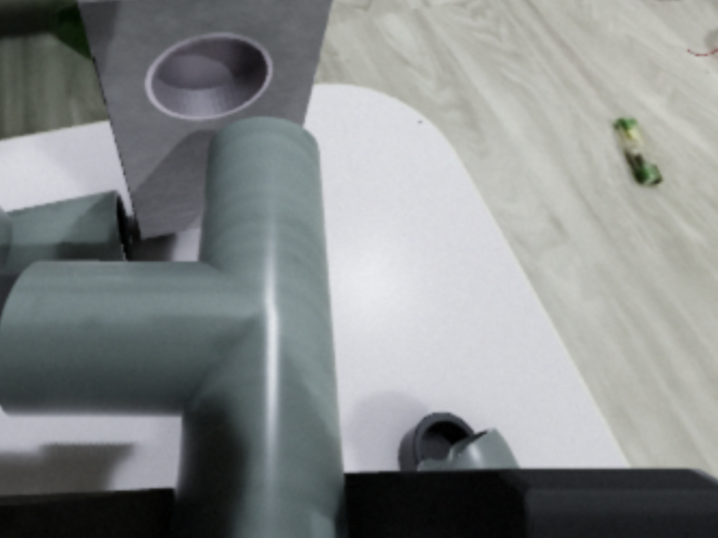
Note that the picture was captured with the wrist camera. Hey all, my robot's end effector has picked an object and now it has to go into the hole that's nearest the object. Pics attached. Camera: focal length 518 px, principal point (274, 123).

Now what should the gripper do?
Tilt the object's back end 14° right and 7° to the far side, pivoting on its leading end. Move the object 9.2 mm left and 15.9 mm to the near side. Then slide it straight in.
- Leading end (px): (264, 151)
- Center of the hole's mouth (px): (210, 80)
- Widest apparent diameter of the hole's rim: 118 px
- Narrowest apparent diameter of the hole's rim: 77 px
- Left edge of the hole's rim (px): (153, 95)
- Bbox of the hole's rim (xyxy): [151, 37, 267, 116]
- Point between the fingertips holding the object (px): (259, 521)
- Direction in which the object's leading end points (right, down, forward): [0.00, -0.76, 0.65]
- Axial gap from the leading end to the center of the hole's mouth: 17.2 mm
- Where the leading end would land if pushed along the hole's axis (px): (250, 105)
